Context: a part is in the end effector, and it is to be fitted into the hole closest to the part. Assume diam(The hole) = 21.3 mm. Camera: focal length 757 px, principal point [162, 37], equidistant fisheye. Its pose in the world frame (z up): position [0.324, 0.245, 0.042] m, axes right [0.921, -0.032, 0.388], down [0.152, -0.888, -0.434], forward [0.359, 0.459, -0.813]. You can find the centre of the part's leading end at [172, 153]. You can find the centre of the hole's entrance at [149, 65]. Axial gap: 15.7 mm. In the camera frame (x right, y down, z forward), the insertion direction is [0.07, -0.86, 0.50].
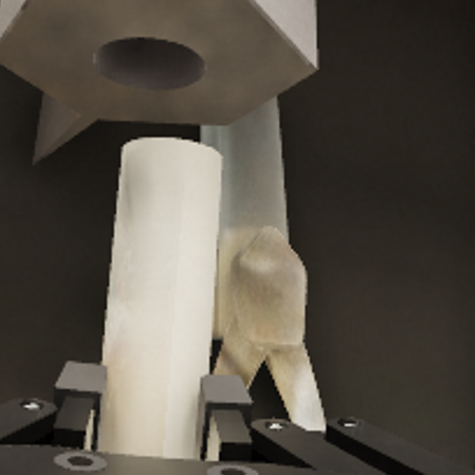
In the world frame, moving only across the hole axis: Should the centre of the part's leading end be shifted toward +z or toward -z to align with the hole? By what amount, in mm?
+z, 2 mm
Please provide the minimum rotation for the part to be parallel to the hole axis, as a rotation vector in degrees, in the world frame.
[-4, 0, -1]
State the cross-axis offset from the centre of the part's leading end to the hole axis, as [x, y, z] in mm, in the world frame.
[-6.5, 0.7, 1.6]
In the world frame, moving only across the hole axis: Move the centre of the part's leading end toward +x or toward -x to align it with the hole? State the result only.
-x
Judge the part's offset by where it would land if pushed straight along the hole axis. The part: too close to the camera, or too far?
Too far
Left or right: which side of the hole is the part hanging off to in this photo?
right
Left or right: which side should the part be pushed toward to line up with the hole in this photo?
left
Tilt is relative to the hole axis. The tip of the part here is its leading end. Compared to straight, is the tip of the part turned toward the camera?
Yes
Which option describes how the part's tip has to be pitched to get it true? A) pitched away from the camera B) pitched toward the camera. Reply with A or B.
A
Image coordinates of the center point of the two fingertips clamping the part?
[150, 415]
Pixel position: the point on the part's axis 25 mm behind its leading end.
[161, 288]
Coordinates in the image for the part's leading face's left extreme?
[122, 148]
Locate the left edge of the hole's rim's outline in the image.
[93, 60]
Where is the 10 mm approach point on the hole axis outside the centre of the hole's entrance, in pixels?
[145, 114]
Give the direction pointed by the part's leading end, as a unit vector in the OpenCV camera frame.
[0.08, -0.90, 0.44]
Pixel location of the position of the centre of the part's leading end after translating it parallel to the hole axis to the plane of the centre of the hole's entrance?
[177, 76]
